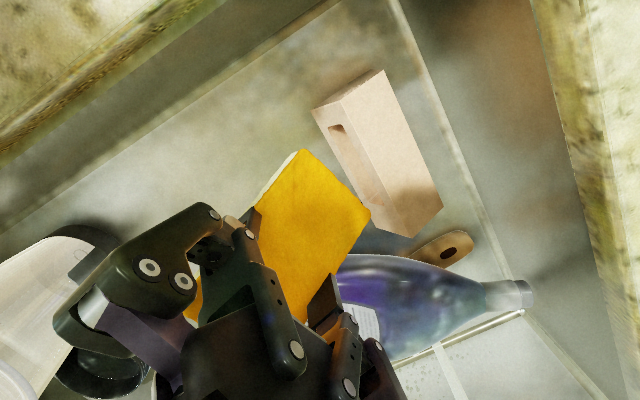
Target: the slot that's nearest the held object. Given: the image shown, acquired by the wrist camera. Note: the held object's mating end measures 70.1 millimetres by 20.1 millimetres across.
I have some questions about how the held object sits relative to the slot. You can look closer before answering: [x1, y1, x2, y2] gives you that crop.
[190, 20, 470, 300]
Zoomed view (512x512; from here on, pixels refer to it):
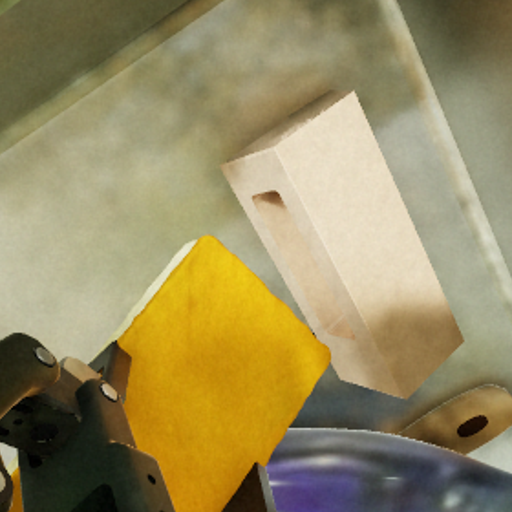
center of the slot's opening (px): [304, 269]
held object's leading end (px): [265, 296]
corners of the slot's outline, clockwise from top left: [249, 195], [277, 189], [357, 340], [326, 334]
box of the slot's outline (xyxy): [249, 189, 357, 340]
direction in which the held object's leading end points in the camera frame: [0.55, -0.77, 0.33]
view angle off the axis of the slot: 62.7°
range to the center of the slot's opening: 22.8 cm
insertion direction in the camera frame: [0.74, -0.60, 0.31]
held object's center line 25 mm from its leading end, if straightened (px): [215, 336]
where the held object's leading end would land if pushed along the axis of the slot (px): [312, 258]
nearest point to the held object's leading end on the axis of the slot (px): [259, 305]

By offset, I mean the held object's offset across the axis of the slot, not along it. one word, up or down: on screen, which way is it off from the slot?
up

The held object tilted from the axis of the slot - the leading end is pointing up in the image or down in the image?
up

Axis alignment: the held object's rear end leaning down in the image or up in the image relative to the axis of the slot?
down

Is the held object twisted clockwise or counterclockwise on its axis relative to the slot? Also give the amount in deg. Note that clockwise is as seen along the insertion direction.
4.5° counterclockwise

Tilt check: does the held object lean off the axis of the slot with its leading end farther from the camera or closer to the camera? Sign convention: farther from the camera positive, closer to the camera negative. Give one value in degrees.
+2.1

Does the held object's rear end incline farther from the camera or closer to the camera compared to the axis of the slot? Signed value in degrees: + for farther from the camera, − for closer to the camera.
-2.1

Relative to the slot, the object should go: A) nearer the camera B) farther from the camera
B

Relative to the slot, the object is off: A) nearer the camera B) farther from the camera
A
